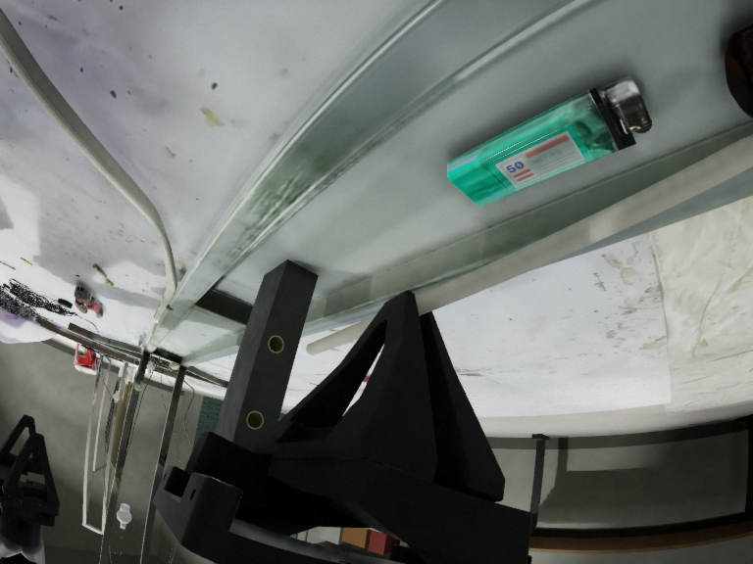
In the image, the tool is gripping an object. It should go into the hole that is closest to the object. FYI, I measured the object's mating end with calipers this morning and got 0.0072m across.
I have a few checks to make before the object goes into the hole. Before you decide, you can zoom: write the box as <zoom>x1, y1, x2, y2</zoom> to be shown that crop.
<zoom>240, 290, 350, 400</zoom>
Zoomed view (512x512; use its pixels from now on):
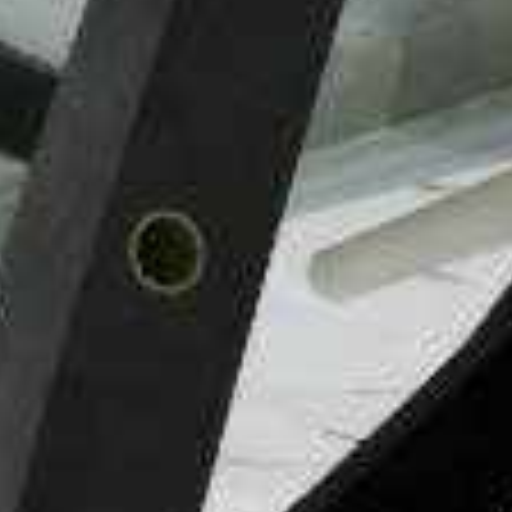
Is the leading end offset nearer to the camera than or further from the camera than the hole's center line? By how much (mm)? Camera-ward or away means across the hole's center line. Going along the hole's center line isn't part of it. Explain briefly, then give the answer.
Leading end at [331, 276], hole at [167, 251]
Gap along the axis ≈ 29.7 mm
Pushed straight in, it lands at [225, 294]
Its miss has a component of 47.9 px further from the camera
Scale that way ≈ 6.47 px/mm
Offset = 47.9 / 6.47 = 7.4 mm
So: 7.4 mm further
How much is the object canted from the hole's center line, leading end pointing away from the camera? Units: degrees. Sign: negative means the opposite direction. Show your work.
Leading end at [331, 276]
30 mm back along its center line: [455, 227]
If it were straight, that would be at [467, 251]
The difference has a component of 5.4 px nearer to the camera
At about 7.52 px/mm, that's 5.4 / 7.52 = 0.7 mm
Its tail end leans asin(0.7 / 30) = 1° that way, so its leading end points further from the camera
So: 1
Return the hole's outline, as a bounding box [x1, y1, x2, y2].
[135, 216, 198, 286]
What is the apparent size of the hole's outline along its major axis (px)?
71
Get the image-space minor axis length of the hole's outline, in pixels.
62
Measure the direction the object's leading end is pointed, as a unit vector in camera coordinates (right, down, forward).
[-0.60, 0.33, 0.73]
